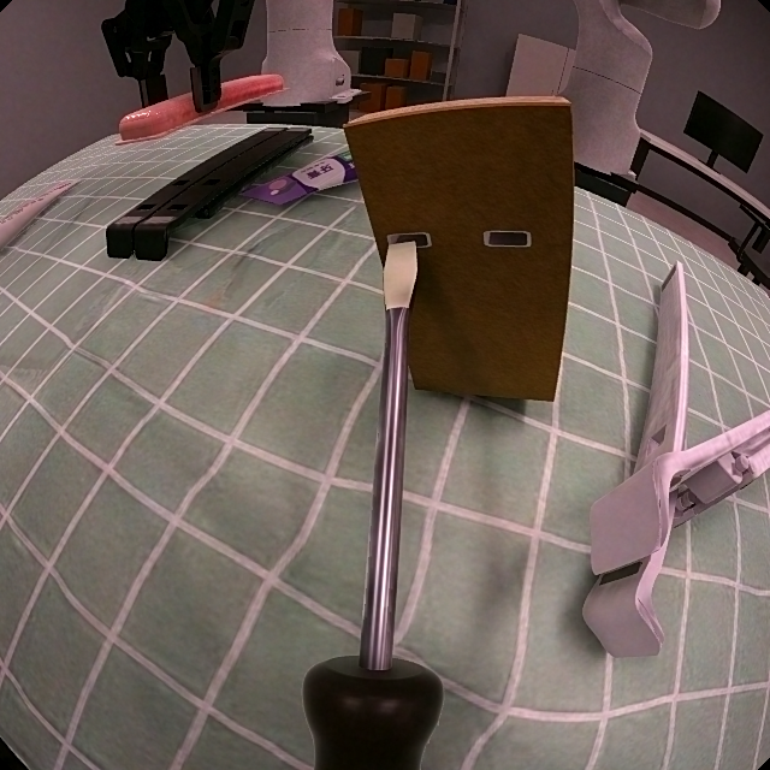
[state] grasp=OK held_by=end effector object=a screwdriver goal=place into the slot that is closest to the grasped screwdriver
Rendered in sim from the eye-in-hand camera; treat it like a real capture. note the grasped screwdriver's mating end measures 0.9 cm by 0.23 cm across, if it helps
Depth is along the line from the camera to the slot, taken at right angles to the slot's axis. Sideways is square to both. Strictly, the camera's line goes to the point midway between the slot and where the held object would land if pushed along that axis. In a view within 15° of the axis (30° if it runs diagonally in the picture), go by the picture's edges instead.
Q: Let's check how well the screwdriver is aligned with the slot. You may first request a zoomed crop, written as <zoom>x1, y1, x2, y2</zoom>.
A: <zoom>340, 210, 480, 350</zoom>
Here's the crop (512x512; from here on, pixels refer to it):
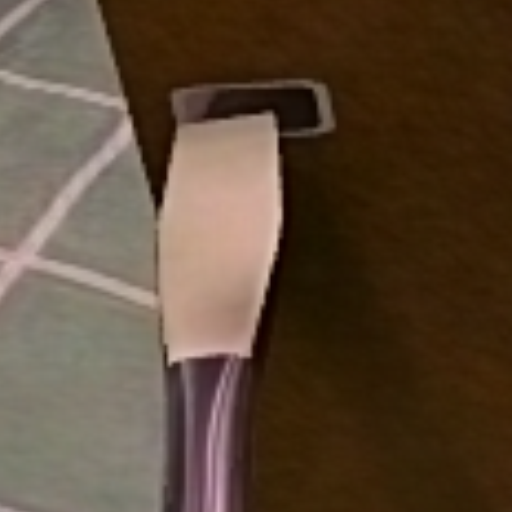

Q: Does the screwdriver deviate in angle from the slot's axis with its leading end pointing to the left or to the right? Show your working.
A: Leading end at (227, 123)
30 mm back along its center line: (210, 428)
If it were straight, that would be at (92, 353)
The difference has a component of 141.1 px to the right
At about 16.28 px/mm, that's 141.1 / 16.28 = 8.7 mm
Its rear end leans asin(8.7 / 30) = 17° that way, so its leading end points to the left
Answer: Left

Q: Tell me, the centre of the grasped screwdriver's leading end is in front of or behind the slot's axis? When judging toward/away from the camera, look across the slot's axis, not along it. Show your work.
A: Leading end at (227, 123), slot at (251, 110)
Gap along the axis ≈ 2.3 mm
Pushed straight in, it lands at (235, 110)
Its miss has a component of 7.7 px away from the viewer
Scale that way ≈ 10.76 px/mm
Offset = 7.7 / 10.76 = 0.7 mm
Answer: Behind

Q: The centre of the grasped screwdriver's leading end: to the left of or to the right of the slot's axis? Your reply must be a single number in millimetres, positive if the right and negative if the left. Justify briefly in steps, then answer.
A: Leading end at (227, 123), slot at (251, 110)
Gap along the axis ≈ 2.3 mm
Pushed straight in, it lands at (235, 110)
Its miss has a component of 13.9 px to the left
Scale that way ≈ 12.87 px/mm
Offset = 13.9 / 12.87 = 1.1 mm
Answer: -1.1

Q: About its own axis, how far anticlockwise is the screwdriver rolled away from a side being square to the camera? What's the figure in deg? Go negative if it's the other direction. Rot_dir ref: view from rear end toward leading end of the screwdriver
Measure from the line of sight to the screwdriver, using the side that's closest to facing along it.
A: +15

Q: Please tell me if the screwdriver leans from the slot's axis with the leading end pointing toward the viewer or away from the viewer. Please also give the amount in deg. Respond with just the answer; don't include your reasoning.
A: Toward, 4°

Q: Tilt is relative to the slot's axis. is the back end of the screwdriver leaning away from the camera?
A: yes
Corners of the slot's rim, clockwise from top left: (180, 91), (313, 84), (322, 130), (191, 136)
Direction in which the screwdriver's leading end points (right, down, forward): [0.07, -0.88, 0.48]
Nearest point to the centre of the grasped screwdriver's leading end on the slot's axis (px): (243, 123)
